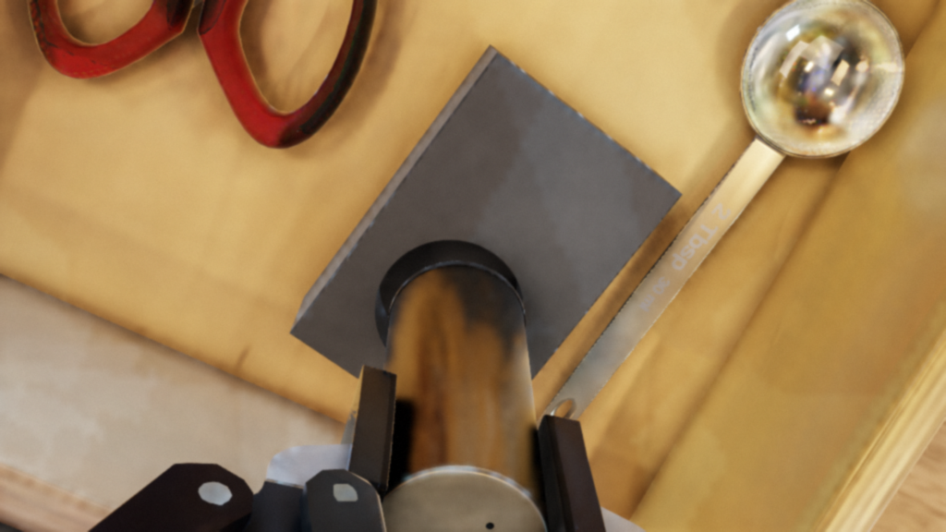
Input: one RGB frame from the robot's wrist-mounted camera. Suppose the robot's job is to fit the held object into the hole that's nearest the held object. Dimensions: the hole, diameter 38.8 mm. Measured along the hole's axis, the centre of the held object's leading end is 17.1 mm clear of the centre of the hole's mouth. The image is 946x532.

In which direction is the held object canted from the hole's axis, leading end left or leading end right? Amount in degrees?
1 deg right
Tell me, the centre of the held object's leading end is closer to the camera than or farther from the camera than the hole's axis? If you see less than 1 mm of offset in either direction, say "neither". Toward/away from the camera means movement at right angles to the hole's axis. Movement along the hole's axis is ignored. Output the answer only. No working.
closer
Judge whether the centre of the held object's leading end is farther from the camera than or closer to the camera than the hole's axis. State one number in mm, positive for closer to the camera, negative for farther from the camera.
3.0
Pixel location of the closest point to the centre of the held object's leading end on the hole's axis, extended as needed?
(450, 334)
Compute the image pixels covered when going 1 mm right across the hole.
3.8
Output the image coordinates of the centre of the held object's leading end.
(456, 322)
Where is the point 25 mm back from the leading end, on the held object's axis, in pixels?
(457, 376)
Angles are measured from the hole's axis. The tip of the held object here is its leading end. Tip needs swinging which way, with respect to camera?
Away from the camera.
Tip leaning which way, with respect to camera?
Toward the camera.
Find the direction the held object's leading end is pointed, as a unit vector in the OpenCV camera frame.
[-0.02, -0.43, 0.90]
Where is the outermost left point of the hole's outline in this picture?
(374, 316)
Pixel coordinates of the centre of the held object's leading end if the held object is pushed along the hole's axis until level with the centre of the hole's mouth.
(455, 300)
